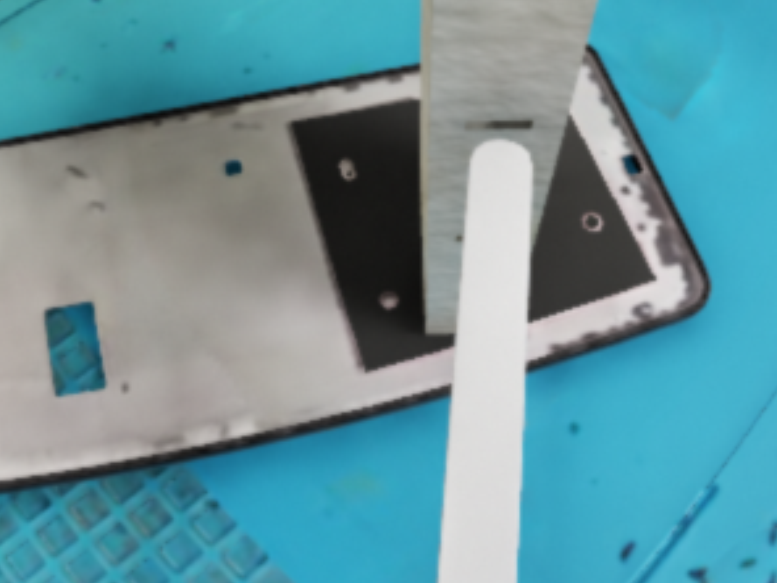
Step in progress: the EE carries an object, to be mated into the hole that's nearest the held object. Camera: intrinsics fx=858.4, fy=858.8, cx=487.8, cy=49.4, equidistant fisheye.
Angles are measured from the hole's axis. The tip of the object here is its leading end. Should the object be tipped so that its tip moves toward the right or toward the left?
Its tip should move toward the left.
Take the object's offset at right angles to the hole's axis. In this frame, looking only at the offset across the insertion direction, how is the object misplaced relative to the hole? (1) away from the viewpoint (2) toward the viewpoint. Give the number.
2
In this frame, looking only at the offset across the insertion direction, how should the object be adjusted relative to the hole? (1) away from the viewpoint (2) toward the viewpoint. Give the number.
1
